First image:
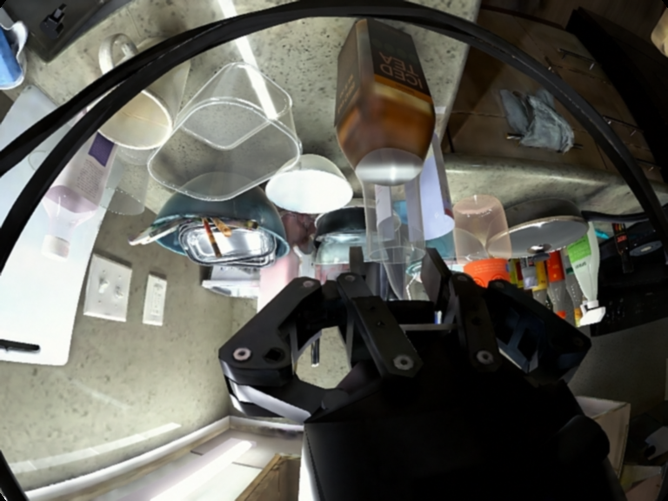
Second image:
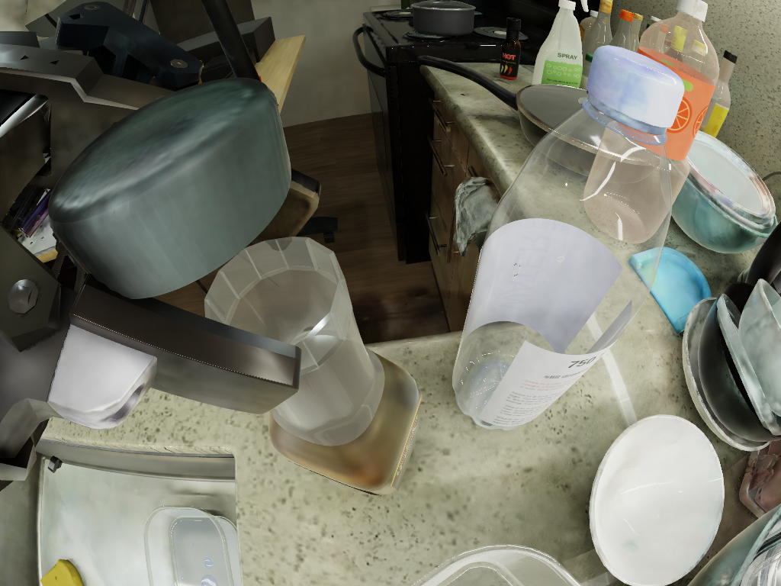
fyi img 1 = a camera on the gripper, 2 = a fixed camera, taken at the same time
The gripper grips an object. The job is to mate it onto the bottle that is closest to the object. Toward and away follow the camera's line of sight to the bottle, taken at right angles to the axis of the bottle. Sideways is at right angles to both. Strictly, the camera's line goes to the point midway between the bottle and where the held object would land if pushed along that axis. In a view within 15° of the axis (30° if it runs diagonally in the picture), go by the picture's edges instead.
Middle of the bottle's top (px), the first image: [396, 255]
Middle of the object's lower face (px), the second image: [182, 204]
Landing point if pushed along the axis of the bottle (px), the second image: [240, 300]
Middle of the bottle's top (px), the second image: [269, 290]
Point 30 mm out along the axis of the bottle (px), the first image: [398, 306]
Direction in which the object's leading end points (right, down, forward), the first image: [0.03, -0.96, 0.28]
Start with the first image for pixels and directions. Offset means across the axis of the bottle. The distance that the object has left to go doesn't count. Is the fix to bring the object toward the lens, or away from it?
Away from the lens, 7 mm.
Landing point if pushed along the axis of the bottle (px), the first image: [395, 252]
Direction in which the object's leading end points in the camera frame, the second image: [0.02, 0.58, 0.82]
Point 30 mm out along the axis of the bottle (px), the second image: [218, 186]
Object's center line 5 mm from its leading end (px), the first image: [397, 313]
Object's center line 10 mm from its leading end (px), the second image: [159, 159]
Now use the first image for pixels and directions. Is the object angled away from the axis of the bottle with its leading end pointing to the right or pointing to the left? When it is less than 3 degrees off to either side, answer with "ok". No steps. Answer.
ok
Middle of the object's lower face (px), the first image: [397, 303]
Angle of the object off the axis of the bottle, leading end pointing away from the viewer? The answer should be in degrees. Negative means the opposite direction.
-2
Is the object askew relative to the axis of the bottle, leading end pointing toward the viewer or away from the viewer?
Toward
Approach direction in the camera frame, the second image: [0.06, 0.59, 0.81]
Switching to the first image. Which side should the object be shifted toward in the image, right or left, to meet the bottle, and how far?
Right, 1 mm
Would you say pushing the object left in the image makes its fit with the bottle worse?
Yes
